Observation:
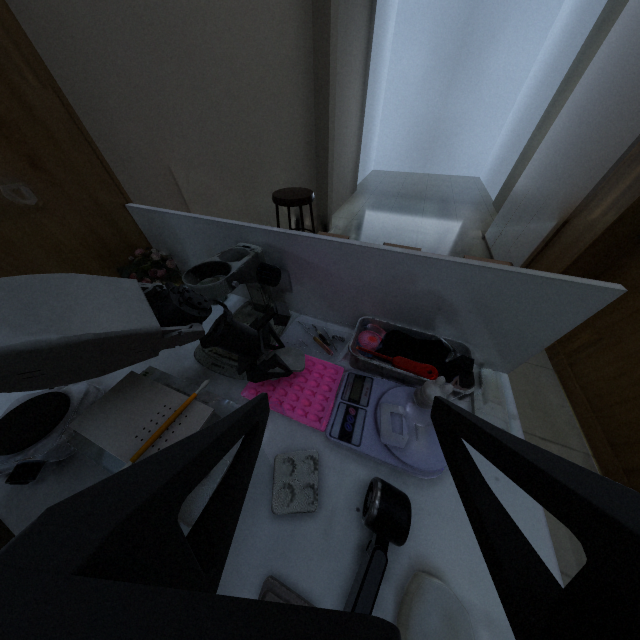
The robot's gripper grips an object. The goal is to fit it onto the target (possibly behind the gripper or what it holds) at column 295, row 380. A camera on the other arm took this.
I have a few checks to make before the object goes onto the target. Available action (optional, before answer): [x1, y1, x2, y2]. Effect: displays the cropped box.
[130, 300, 360, 530]
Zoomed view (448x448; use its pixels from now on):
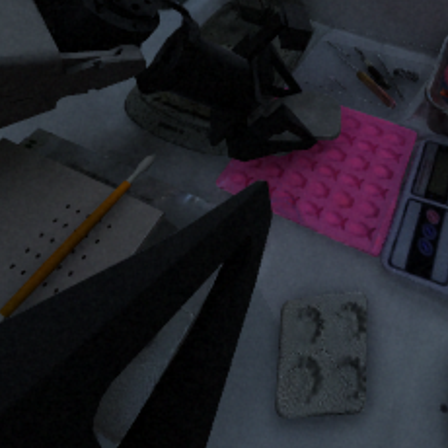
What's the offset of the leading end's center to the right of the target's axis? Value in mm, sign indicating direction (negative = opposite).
-12.6
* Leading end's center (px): (301, 123)
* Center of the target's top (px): (322, 157)
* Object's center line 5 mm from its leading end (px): (300, 120)
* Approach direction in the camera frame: [0.01, 0.68, 0.74]
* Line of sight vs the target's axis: 26 degrees
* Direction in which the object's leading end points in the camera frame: [0.07, 0.77, 0.63]
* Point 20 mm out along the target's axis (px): (320, 149)
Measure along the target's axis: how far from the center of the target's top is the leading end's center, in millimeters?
Hard to tell from this far: probably 0 to 33 mm. A closer look would help.
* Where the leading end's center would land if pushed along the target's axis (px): (305, 135)
